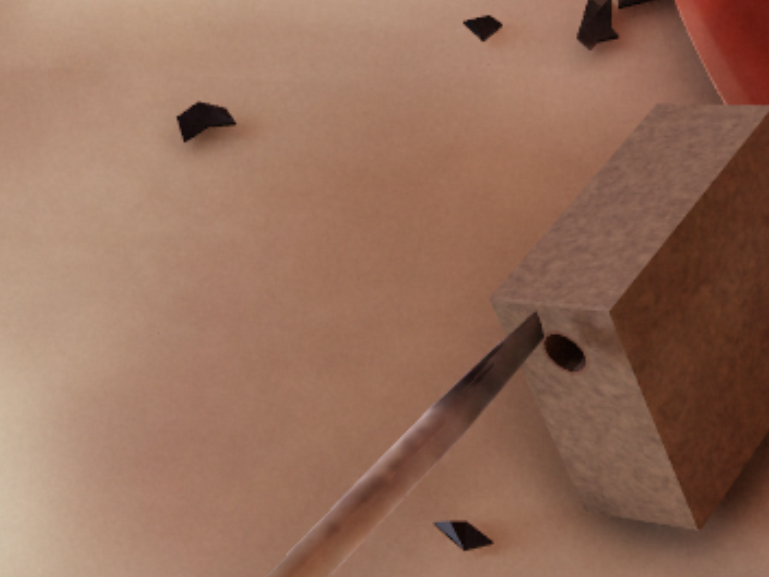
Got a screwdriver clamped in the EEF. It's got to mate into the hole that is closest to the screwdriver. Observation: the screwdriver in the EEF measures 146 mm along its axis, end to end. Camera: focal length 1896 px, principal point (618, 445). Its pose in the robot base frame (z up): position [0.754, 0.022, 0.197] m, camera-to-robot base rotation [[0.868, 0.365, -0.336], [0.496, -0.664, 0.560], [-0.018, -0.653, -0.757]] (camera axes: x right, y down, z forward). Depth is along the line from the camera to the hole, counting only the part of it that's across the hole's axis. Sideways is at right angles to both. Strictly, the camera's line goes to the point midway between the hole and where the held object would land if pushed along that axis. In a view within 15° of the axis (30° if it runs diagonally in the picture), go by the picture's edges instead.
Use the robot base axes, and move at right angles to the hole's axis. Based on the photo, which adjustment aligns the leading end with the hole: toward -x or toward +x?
+x
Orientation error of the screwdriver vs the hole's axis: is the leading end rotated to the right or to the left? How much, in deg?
Right, 3°
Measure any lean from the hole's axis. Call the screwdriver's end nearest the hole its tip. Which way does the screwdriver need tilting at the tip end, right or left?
Left
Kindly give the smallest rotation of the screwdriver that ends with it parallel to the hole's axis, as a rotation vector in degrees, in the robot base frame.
[5, 0, 1]
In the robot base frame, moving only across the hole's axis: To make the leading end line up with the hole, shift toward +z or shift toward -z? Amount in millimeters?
-z, 6.7 mm
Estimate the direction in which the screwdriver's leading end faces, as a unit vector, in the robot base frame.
[0.02, 1.00, -0.09]
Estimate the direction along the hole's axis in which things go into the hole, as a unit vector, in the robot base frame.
[0.00, 1.00, 0.00]
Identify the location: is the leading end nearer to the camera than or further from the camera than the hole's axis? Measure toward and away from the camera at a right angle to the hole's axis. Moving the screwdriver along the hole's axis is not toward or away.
Nearer
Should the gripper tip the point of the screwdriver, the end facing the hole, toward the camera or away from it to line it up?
Toward the camera
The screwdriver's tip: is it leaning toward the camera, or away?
away
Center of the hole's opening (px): (565, 353)
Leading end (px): (539, 325)
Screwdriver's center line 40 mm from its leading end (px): (336, 536)
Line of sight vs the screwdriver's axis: 51°
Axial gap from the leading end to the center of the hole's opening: 2.9 mm
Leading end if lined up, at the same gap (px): (552, 368)
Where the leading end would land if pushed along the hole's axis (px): (551, 309)
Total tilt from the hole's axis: 5°
